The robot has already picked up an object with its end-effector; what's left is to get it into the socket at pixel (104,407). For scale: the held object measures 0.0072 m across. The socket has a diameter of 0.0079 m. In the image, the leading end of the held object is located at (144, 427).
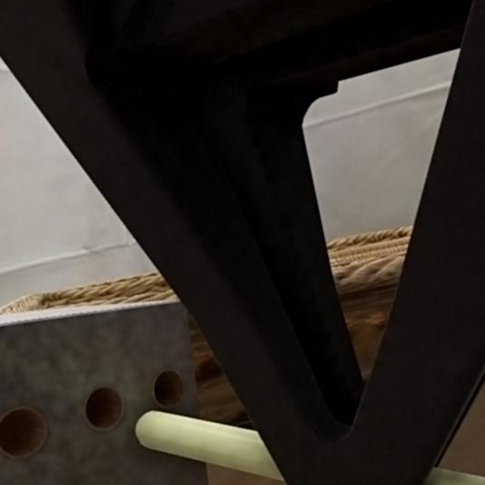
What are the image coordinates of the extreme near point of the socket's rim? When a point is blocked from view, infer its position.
(85, 404)

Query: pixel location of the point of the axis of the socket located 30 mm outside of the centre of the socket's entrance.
(214, 427)

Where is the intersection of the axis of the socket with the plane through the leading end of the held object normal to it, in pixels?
(112, 409)

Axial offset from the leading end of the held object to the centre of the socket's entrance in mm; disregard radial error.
3 mm

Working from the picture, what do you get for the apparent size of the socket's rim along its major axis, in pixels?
41

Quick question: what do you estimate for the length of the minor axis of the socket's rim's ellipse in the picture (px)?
36

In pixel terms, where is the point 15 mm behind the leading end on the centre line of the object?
(201, 440)

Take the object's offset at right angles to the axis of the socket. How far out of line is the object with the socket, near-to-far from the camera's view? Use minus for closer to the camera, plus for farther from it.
+8 mm

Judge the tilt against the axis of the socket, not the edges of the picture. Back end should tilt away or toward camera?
toward
